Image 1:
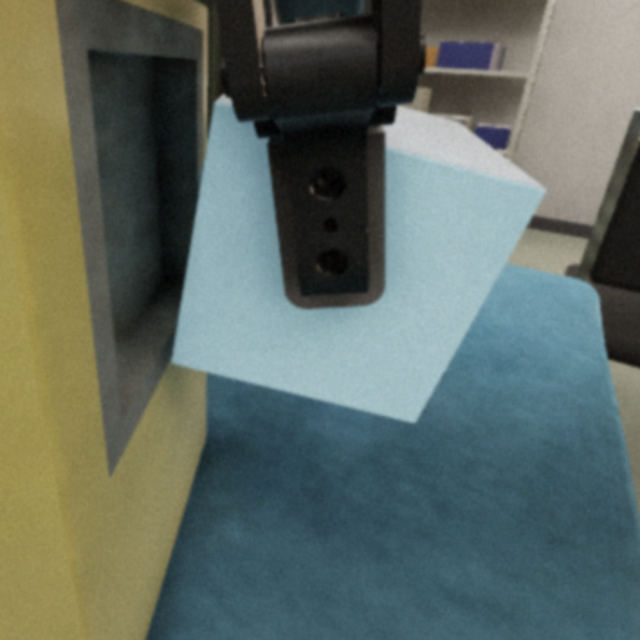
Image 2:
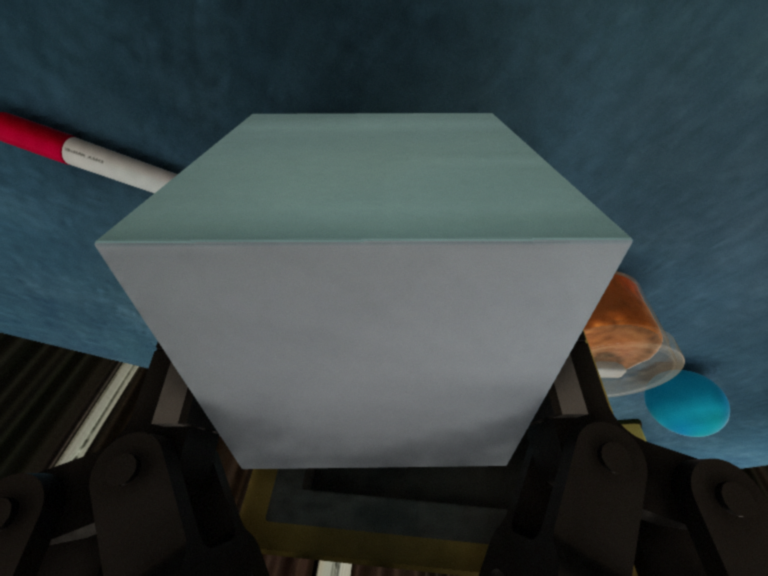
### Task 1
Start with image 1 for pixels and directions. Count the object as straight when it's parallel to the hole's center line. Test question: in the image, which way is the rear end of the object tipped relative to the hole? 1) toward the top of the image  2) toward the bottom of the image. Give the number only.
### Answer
2

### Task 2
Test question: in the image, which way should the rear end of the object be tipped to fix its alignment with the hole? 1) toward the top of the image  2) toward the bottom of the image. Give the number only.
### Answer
1

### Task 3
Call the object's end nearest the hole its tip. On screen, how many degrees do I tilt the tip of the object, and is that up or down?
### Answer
9.7°, down

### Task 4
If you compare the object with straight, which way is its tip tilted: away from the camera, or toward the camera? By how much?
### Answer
Toward the camera, 4.0 degrees

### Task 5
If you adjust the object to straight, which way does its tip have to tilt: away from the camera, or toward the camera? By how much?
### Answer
Away from the camera, 4.0 degrees

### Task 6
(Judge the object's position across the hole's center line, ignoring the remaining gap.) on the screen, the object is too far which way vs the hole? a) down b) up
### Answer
b

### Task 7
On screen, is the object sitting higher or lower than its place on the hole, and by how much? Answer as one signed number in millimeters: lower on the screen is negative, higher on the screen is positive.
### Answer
+4.4 mm

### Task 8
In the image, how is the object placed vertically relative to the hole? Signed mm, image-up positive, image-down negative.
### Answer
+4.4 mm

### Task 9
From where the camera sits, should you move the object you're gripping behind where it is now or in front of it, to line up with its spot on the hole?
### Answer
In front
